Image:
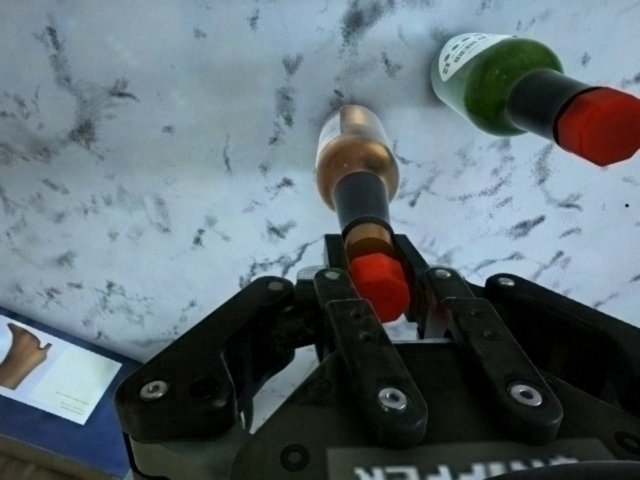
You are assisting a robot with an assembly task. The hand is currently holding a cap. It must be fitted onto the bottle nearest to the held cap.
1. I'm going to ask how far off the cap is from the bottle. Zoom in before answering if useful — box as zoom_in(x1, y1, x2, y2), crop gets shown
zoom_in(330, 230, 430, 330)
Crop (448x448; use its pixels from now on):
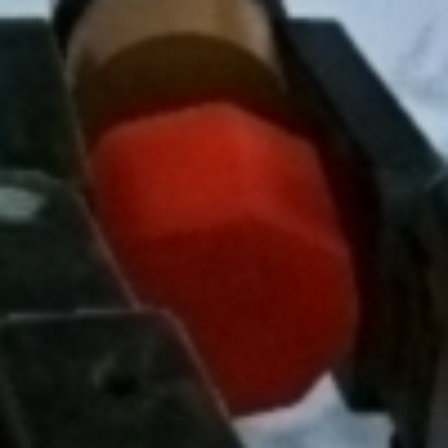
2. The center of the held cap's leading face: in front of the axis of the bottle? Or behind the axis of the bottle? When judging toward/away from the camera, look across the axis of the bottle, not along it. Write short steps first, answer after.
Leading end at [189, 216], bottle at [181, 126]
Gap along the axis ≈ 10.9 mm
Pushed straight on, it lands at [180, 147]
Its miss has a component of 20.4 px away from the viewer
Scale that way ≈ 8.98 px/mm
Offset = 20.4 / 8.98 = 2.3 mm
Final answer: Behind
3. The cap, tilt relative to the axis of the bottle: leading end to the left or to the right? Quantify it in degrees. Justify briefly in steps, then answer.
Leading end at [189, 216]
10 mm back along its center line: [211, 291]
If it were straight, that would be at [199, 288]
The difference has a component of 11.7 px to the right
At about 12.19 px/mm, that's 11.7 / 12.19 = 1.0 mm
Its back end leans asin(1.0 / 10) = 6° that way, so its leading end points to the left
Final answer: Left, 6°
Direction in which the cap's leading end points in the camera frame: [-0.07, -0.54, 0.84]
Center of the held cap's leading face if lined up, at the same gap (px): [190, 195]
